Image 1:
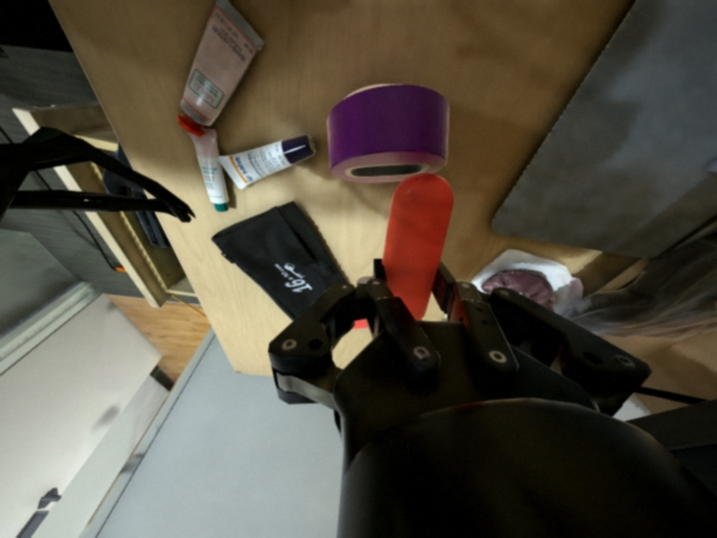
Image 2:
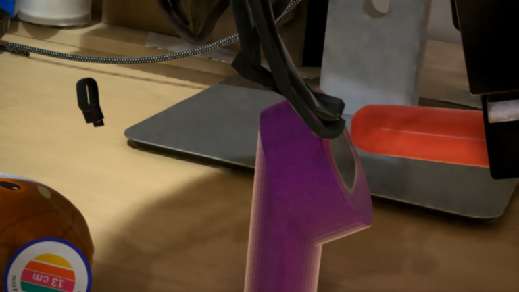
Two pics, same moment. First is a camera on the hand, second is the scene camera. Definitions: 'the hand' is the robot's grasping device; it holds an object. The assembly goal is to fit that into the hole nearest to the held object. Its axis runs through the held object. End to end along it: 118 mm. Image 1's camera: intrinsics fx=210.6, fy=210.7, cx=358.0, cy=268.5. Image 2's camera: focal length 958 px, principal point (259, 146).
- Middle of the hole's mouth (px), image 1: (386, 171)
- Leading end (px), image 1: (427, 174)
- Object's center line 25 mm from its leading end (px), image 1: (418, 216)
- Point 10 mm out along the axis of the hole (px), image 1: (386, 189)
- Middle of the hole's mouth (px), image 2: (343, 156)
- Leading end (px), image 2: (351, 125)
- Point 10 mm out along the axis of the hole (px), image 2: (364, 148)
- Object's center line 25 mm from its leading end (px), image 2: (405, 130)
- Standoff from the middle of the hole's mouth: 4.3 mm
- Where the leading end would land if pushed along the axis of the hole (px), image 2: (342, 129)
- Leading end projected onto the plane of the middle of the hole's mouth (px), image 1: (427, 166)
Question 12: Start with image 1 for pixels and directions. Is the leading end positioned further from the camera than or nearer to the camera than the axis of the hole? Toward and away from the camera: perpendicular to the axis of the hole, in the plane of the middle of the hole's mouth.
Nearer
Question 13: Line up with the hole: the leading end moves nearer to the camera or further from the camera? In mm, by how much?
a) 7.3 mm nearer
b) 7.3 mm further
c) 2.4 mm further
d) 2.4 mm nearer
c
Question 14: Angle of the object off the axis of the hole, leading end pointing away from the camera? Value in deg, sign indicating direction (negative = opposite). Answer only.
-26
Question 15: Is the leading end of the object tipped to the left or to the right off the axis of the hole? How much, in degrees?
8° right
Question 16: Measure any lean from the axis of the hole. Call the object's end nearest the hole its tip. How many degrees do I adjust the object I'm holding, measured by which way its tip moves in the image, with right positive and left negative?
-8°
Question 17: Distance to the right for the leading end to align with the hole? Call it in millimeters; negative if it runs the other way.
-22.7
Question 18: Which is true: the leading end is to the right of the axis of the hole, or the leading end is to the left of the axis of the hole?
Right
